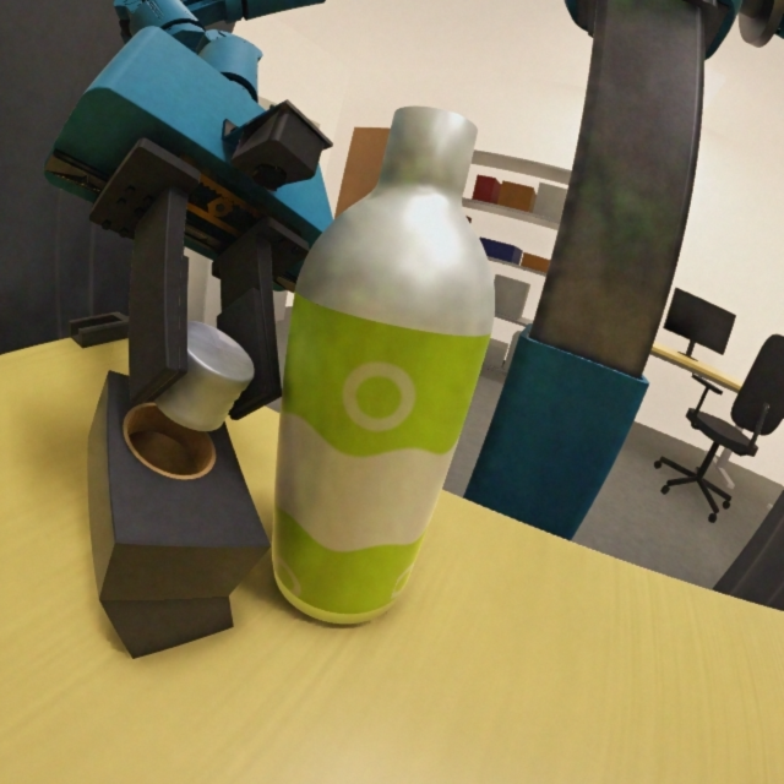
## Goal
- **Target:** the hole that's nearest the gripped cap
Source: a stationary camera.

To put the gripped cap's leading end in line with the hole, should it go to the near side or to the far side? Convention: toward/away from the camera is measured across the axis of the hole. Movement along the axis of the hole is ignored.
Near side
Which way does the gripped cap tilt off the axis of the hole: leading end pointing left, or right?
Left
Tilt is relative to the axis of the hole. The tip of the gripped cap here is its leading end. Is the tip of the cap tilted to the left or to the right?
The tip is tilted to the left.
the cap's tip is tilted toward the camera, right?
yes
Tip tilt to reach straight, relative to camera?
2° away from the camera.
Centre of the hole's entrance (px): (170,438)
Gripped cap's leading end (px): (185,401)
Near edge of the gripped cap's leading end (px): (173,424)
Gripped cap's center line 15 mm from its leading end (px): (206,366)
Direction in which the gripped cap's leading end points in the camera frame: [-0.64, 0.74, 0.21]
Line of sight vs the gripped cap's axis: 58°
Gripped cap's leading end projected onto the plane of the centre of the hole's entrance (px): (169,434)
